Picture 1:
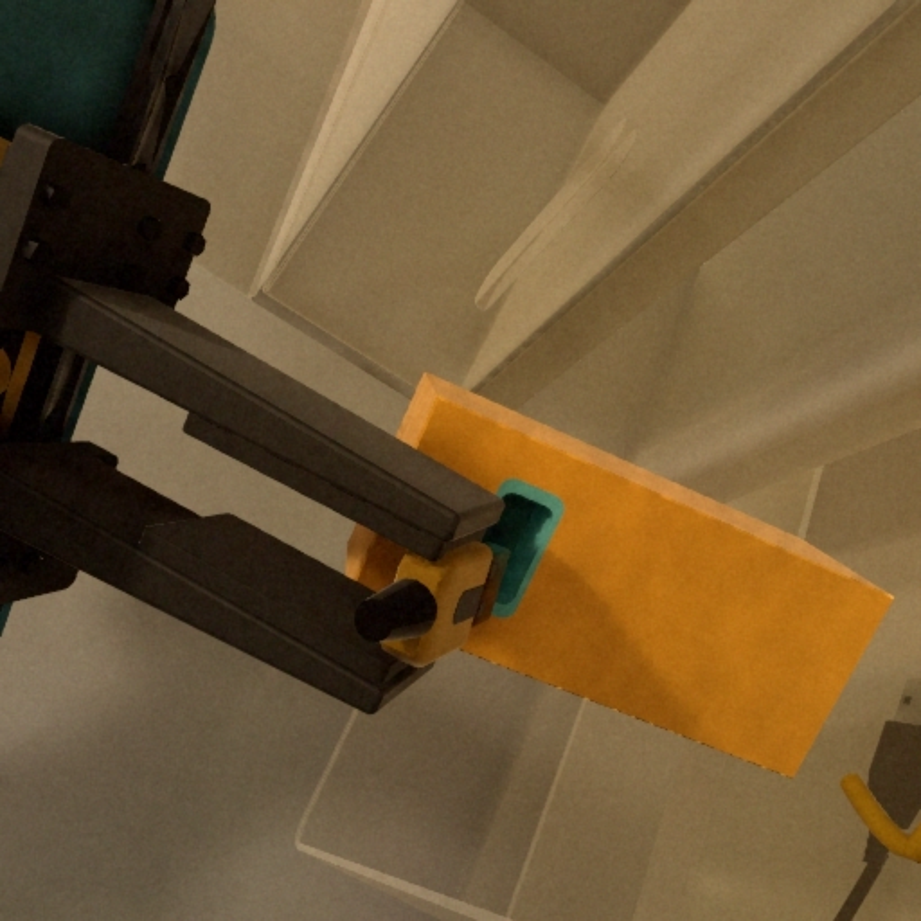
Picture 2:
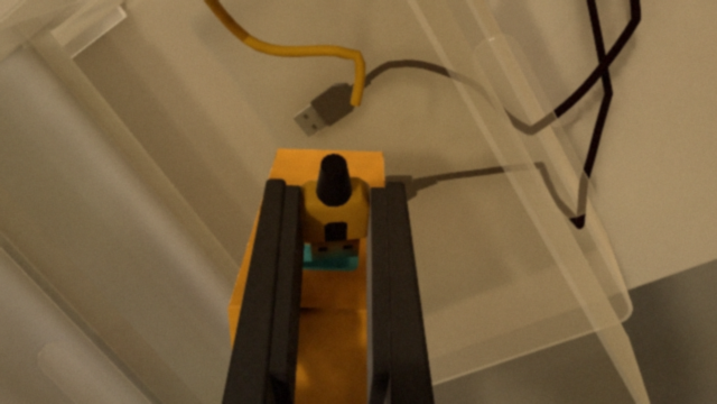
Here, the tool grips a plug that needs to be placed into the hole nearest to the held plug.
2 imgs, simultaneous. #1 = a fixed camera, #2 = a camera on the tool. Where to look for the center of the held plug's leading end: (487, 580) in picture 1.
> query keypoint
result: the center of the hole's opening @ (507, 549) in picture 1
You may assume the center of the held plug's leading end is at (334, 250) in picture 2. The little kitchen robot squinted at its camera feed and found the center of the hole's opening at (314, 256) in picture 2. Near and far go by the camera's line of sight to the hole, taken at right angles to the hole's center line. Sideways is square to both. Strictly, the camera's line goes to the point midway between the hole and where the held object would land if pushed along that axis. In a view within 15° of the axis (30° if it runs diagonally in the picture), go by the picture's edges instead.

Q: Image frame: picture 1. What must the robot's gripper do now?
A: Tilt the plug's back end 21 degrees right and 23 degrees away from the camera, pivoting on its leading end. Turn it 8 degrees clockwise, as seen from its back end. Move the plug 4.9 mm right and 2.3 mm towards the camera. Then push it straight in.

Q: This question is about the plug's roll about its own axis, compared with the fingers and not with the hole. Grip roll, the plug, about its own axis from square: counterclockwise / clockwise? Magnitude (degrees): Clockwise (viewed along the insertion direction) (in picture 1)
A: Counterclockwise, 7 degrees
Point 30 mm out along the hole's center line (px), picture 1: (542, 621)
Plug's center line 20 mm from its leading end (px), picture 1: (437, 598)
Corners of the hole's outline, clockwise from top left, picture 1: (505, 489), (556, 510), (509, 608), (459, 587)
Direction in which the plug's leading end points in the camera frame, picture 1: [0.38, 0.00, 0.93]
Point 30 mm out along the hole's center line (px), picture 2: (313, 150)
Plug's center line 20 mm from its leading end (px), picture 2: (334, 211)
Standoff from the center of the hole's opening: 3.1 mm
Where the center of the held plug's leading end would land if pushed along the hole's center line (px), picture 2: (334, 261)
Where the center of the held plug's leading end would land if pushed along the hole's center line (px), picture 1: (485, 573)

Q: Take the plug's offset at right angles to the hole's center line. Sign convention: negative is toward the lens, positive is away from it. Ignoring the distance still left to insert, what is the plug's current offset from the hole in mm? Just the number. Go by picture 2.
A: -1.9

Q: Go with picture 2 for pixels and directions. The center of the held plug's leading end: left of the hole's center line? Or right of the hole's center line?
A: Right

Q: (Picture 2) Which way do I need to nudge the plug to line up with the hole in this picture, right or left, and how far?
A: Left, 5.1 mm
